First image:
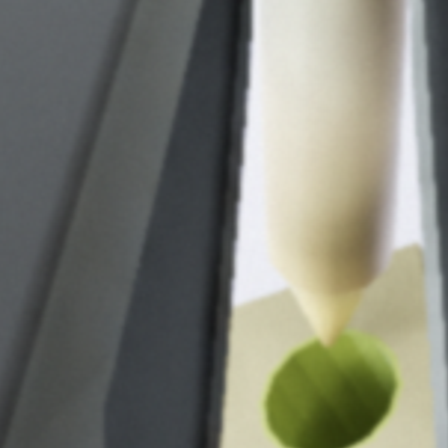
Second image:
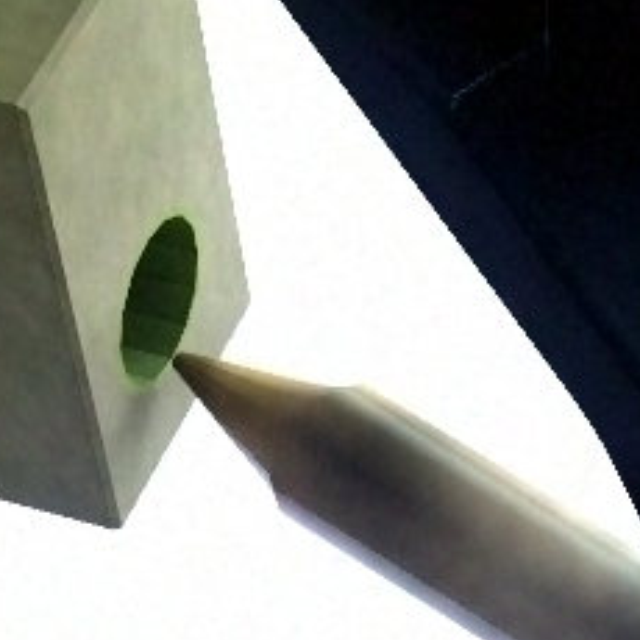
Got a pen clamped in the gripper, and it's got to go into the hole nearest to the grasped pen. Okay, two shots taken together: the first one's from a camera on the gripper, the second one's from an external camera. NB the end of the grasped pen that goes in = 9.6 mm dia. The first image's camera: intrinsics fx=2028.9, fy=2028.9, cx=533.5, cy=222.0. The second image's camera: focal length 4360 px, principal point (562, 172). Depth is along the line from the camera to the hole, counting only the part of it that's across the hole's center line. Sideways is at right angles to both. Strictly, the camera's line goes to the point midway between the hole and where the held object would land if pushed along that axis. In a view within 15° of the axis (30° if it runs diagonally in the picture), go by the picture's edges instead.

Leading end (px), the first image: (328, 340)
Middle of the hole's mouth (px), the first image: (330, 394)
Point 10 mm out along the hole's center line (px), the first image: (284, 329)
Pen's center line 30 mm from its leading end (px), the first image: (331, 97)
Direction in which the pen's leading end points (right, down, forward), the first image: [-0.09, 0.59, 0.80]
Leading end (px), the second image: (178, 360)
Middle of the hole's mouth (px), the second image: (159, 300)
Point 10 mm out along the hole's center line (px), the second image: (306, 337)
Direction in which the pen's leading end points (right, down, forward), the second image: [-0.74, -0.41, 0.53]
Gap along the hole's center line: 1.2 mm
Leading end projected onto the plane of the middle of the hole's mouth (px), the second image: (162, 355)
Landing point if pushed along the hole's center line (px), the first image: (333, 347)
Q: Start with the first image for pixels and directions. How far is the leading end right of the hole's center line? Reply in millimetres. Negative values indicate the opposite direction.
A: 2.3
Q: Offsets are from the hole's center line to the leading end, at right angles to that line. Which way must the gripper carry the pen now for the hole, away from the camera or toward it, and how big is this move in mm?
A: Toward the camera, 3.6 mm.
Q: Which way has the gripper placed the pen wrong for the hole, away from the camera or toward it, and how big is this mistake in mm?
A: Away from the camera, 3.6 mm.
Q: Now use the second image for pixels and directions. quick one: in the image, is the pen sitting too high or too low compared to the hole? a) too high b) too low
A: b
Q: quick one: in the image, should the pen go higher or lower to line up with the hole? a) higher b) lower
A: a
